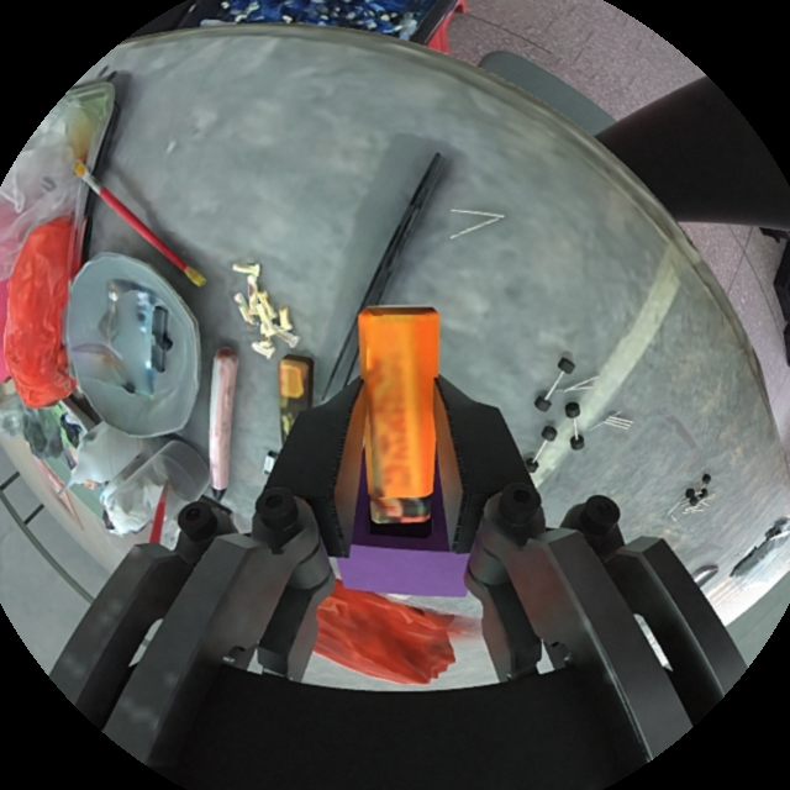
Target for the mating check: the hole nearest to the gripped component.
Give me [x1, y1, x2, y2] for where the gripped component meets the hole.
[280, 300, 580, 600]
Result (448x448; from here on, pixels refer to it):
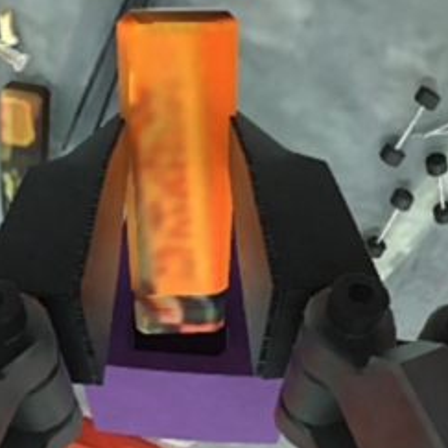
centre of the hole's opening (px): (177, 332)
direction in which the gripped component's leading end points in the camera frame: [0.01, 0.94, 0.35]
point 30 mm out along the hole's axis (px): (176, 252)
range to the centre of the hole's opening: 13.2 cm
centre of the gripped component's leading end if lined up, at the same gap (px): (177, 325)
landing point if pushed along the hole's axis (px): (179, 331)

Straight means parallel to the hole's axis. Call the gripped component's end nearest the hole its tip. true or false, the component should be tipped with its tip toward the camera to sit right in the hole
false

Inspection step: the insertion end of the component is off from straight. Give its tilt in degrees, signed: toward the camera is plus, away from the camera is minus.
6°

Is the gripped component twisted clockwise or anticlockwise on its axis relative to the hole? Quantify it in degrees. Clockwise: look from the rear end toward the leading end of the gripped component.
anticlockwise, 8 degrees

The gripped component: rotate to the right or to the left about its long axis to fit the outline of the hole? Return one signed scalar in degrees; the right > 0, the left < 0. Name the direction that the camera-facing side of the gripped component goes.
-8

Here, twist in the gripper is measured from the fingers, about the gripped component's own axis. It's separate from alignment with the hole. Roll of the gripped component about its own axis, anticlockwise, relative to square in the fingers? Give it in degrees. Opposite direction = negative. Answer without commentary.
+2

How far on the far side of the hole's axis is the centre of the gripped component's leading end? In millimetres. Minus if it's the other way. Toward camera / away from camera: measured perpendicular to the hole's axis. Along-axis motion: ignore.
+0.4
